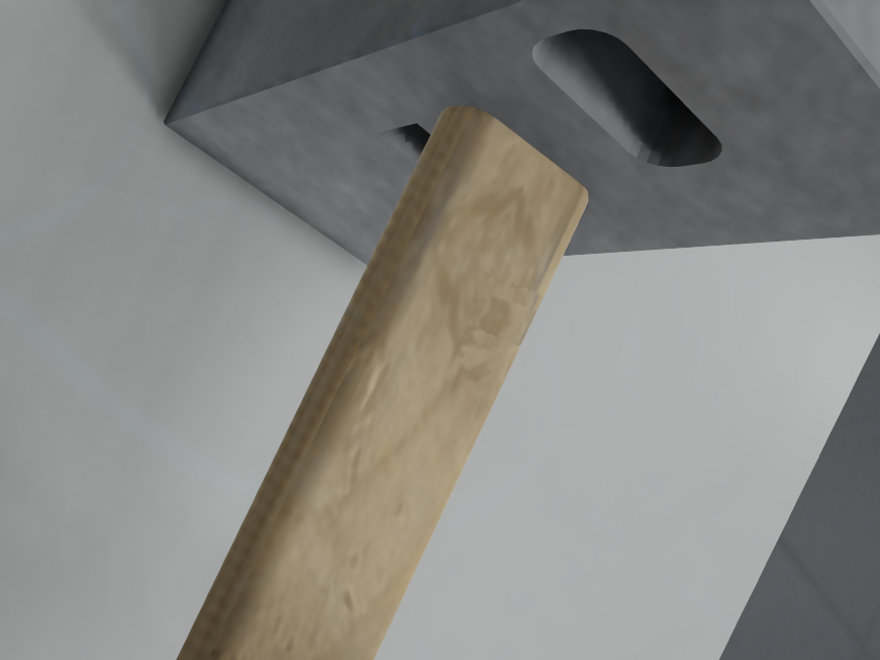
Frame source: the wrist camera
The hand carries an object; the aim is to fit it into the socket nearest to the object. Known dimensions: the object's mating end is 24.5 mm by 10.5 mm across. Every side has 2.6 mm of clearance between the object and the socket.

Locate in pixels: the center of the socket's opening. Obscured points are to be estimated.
(628, 103)
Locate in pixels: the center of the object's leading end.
(519, 150)
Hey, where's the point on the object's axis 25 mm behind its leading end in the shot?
(441, 315)
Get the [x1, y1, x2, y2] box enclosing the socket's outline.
[516, 20, 737, 171]
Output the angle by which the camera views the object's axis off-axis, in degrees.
72
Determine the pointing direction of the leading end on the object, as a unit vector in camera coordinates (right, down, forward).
[0.43, -0.90, 0.09]
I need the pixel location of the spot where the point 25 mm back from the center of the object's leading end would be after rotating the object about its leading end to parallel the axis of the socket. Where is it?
(450, 312)
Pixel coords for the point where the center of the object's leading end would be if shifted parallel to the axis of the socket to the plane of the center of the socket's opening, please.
(547, 86)
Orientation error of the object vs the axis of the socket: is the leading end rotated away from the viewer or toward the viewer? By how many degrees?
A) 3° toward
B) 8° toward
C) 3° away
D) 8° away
B
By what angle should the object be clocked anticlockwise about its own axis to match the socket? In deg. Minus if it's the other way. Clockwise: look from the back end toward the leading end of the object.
-1
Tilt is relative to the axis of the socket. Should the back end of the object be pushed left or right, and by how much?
Right, 3°
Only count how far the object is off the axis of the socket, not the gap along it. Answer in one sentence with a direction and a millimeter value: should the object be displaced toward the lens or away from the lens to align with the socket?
It should be displaced 3.9 mm toward the lens.
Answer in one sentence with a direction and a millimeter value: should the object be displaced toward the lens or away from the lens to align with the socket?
It should be displaced 3.9 mm toward the lens.
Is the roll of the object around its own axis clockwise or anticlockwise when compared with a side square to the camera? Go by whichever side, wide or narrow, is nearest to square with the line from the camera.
Clockwise
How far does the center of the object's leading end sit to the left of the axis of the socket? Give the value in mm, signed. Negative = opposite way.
11.0
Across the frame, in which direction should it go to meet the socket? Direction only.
right
